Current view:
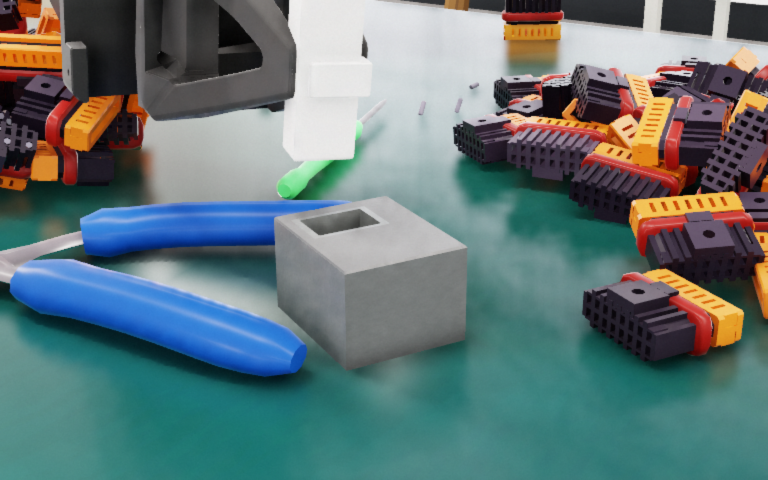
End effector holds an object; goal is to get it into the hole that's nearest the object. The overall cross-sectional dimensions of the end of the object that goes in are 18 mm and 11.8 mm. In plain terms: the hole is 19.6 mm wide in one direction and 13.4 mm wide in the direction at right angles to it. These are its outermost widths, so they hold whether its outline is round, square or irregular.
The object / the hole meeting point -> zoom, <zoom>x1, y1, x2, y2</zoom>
<zoom>120, 0, 520, 400</zoom>
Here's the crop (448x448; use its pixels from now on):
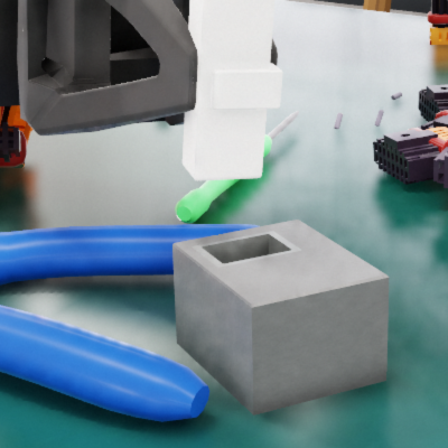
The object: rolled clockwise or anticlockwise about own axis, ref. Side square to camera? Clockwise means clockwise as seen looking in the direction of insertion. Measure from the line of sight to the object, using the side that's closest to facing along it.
anticlockwise
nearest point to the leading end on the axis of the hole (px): [245, 181]
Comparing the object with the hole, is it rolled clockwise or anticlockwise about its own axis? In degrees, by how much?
clockwise, 9 deg
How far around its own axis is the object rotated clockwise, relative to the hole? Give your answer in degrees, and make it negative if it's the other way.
9
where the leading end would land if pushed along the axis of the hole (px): [223, 238]
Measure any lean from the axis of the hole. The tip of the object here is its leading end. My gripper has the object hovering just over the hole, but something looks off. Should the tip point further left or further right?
Further right.
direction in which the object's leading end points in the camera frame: [-0.08, 0.92, 0.40]
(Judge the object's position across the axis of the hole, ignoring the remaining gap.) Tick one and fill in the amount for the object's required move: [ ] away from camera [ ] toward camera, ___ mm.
Toward camera, 7.3 mm
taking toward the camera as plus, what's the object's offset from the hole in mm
-7.3 mm
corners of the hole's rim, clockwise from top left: [200, 246], [268, 233], [292, 249], [223, 263]
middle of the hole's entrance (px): [246, 248]
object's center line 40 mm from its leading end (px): [230, 18]
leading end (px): [221, 172]
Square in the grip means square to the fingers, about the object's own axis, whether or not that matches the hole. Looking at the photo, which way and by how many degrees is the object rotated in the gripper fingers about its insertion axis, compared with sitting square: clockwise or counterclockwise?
clockwise, 8°
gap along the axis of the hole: 18.1 mm
